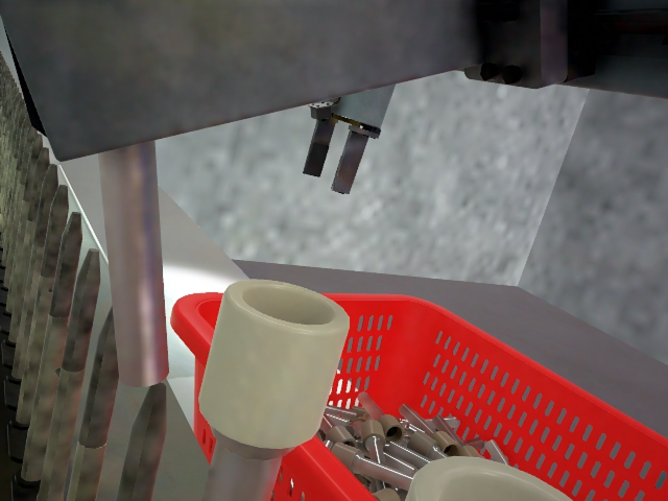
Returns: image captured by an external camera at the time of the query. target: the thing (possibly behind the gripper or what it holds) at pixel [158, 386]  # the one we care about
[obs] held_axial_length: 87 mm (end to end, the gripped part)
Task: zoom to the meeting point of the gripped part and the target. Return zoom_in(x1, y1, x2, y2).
zoom_in(60, 290, 210, 440)
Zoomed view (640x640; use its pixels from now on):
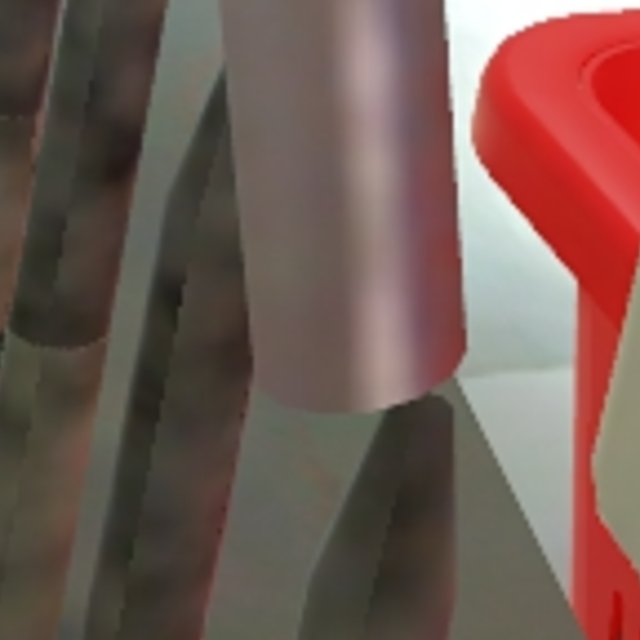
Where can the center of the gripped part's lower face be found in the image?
(361, 356)
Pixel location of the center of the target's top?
(421, 408)
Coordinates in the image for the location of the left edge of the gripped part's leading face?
(253, 362)
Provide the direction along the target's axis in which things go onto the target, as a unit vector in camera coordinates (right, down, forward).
[-0.26, 0.94, 0.24]
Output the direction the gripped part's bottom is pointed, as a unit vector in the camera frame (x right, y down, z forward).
[-0.04, 0.94, 0.34]
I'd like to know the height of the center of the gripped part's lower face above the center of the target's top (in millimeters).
3 mm
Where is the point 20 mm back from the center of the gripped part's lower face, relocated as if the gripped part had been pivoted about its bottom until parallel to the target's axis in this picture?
(425, 49)
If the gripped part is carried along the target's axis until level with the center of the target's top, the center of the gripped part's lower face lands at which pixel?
(352, 397)
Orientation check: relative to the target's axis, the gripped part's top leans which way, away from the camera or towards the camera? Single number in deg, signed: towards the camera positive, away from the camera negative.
3
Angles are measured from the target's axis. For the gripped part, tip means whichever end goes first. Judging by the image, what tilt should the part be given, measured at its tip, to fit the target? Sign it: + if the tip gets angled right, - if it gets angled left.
-14°
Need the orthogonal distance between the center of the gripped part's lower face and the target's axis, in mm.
4 mm
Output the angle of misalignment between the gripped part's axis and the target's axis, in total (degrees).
14 deg
